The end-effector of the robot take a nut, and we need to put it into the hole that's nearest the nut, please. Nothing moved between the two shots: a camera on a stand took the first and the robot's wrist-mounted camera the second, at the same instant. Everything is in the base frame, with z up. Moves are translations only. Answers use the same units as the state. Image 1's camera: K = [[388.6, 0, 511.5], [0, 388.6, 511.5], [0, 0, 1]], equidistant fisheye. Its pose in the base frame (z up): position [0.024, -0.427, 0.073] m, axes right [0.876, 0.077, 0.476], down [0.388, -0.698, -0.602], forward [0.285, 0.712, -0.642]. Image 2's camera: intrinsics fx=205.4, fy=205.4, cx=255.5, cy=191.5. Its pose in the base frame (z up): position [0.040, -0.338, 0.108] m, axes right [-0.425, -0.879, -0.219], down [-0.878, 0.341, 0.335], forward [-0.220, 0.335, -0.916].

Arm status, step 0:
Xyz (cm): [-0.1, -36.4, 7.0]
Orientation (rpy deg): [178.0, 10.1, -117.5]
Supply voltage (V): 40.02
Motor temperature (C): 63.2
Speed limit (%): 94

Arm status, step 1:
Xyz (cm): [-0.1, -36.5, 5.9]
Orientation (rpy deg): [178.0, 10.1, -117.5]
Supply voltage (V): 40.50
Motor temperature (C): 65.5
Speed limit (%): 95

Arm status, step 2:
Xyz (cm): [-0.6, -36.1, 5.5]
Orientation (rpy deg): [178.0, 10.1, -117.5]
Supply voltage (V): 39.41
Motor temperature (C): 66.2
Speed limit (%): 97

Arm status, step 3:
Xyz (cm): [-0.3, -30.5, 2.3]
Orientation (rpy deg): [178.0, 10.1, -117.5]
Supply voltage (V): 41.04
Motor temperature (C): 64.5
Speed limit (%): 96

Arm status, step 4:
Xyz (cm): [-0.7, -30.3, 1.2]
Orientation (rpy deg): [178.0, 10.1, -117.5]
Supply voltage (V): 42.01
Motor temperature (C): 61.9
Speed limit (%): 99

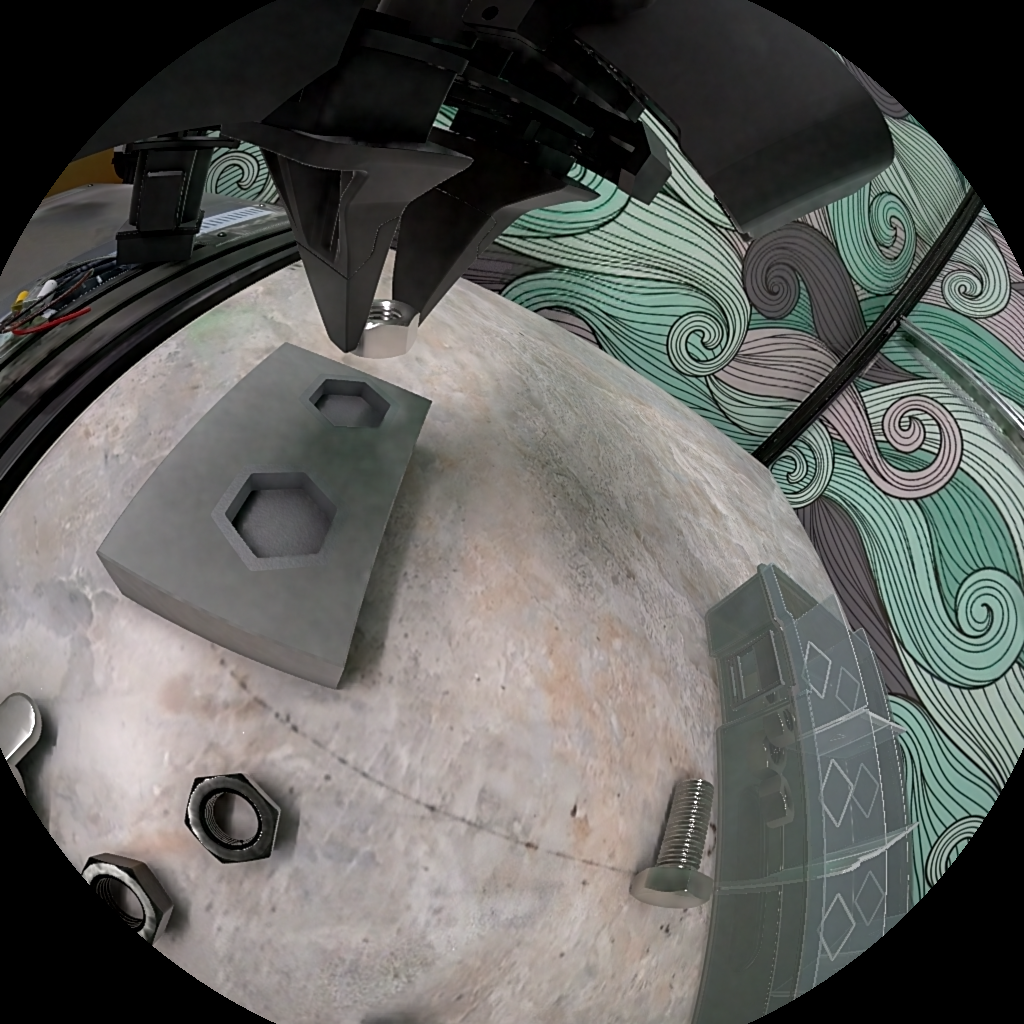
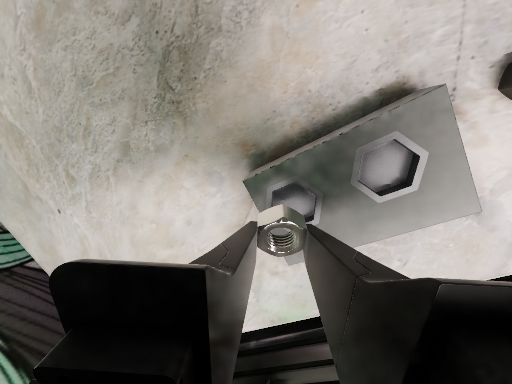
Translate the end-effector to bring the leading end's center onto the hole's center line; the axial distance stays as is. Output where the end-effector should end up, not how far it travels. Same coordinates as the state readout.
[-0.9, -30.8, 1.2]
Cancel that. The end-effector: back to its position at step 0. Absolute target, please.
[-0.1, -36.4, 7.0]
